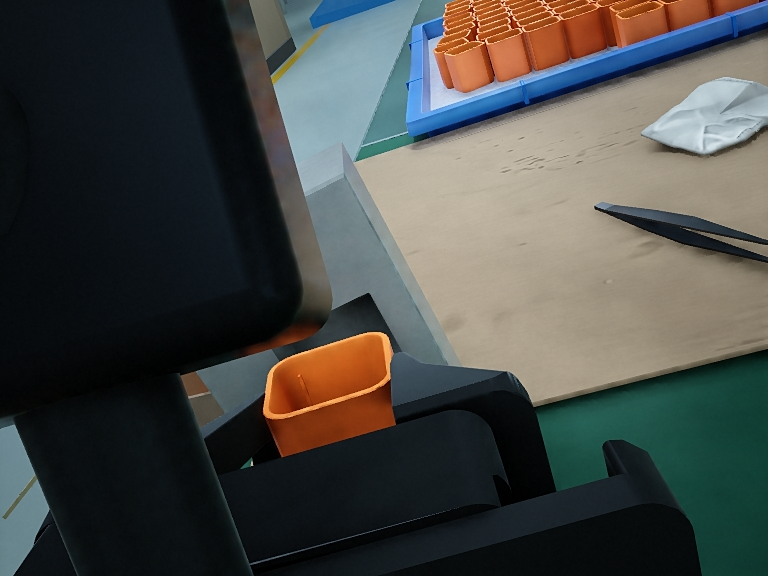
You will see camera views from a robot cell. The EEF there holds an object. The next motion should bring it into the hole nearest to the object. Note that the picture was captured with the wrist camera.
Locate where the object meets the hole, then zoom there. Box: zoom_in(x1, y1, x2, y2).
zoom_in(190, 240, 490, 540)
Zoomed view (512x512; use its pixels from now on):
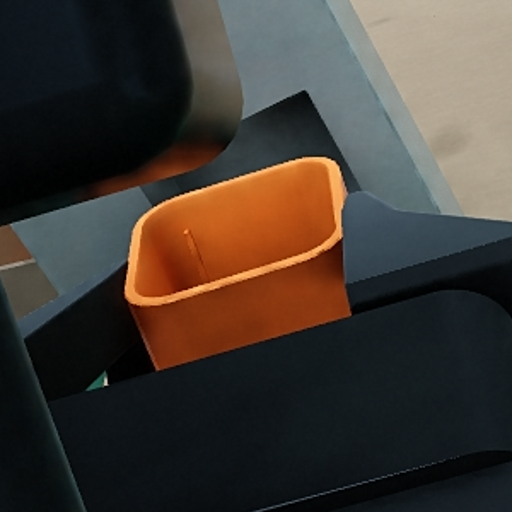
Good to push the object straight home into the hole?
No. Swing the object's rear end 4.2° further from the camera, pivoting on its leading end. Roll it 9.7° anticlockwise, as seen from its rear end. Shift the object 2.1 mm further from the camera. Then push it straight in.
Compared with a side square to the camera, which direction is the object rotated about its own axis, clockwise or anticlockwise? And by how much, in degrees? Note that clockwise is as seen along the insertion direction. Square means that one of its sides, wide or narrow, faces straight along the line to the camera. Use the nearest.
Anticlockwise, 15.8°
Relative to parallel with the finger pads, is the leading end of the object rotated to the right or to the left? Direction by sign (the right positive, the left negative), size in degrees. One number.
-1.3
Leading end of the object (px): x=270, y=273
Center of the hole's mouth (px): x=268, y=215
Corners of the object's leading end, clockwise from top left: x=153, y=202, x=316, y=151, x=381, y=341, x=227, y=388
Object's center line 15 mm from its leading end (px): x=272, y=322
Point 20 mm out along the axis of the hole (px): x=271, y=278
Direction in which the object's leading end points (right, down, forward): [-0.06, -0.34, 0.94]
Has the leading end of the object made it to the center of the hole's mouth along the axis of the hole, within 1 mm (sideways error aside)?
No
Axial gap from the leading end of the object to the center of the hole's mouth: 22.1 mm
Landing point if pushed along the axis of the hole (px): x=267, y=204
